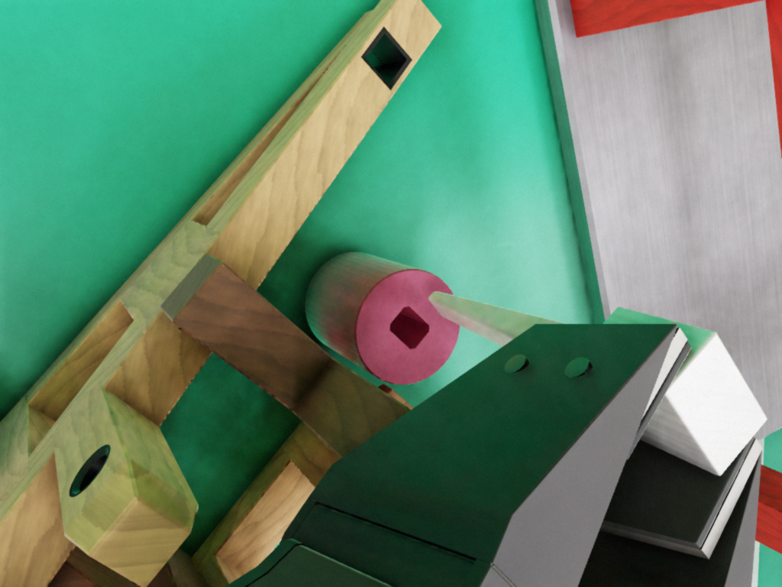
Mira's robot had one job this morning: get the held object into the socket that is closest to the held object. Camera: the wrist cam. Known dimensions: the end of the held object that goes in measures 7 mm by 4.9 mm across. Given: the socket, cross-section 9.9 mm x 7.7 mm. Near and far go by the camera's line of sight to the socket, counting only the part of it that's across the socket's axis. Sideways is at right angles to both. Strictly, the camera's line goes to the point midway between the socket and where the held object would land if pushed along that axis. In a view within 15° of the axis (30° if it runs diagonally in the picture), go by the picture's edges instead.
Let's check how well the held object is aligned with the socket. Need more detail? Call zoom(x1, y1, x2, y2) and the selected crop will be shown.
zoom(360, 200, 540, 380)
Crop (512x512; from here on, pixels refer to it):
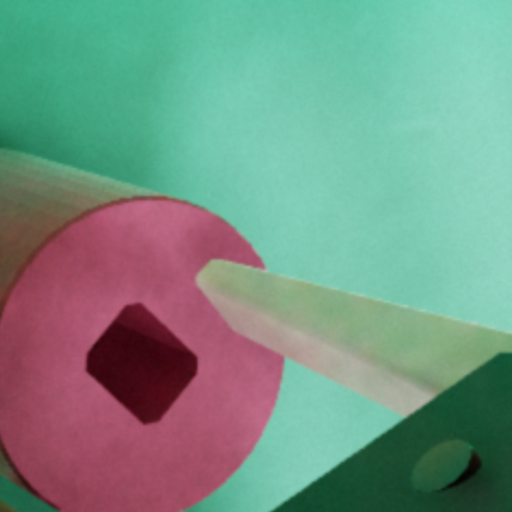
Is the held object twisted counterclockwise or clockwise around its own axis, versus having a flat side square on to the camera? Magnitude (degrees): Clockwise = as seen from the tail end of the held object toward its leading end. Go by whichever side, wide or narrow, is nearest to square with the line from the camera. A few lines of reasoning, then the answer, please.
Across its leading end, its midline runs from (210, 306) to (235, 281)
Square to the camera, that would run from (217, 310) to (229, 276)
So it's rolled about 28° clockwise
So: 28 degrees clockwise
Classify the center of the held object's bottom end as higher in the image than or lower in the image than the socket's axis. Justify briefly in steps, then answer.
Leading end at (223, 293), socket at (142, 364)
Gap along the axis ≈ 5.7 mm
Pushed straight in, it lands at (192, 282)
Its miss has a component of 94.4 px up in the image
Scale that way ≈ 11.38 px/mm
Offset = 94.4 / 11.38 = 8.3 mm
So: Higher
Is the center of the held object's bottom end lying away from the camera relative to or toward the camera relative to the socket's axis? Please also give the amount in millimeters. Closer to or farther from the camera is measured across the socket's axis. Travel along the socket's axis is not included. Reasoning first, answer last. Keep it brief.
Leading end at (223, 293), socket at (142, 364)
Gap along the axis ≈ 5.7 mm
Pushed straight in, it lands at (192, 282)
Its miss has a component of 15.8 px away from the camera
Scale that way ≈ 9.87 px/mm
Offset = 15.8 / 9.87 = 1.6 mm
So: 1.6 mm away
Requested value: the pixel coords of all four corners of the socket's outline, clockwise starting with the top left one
(133, 295), (204, 364), (151, 431), (78, 363)
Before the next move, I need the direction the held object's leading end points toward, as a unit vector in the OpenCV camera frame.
[-0.43, -0.16, 0.89]
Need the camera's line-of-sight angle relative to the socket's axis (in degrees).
29
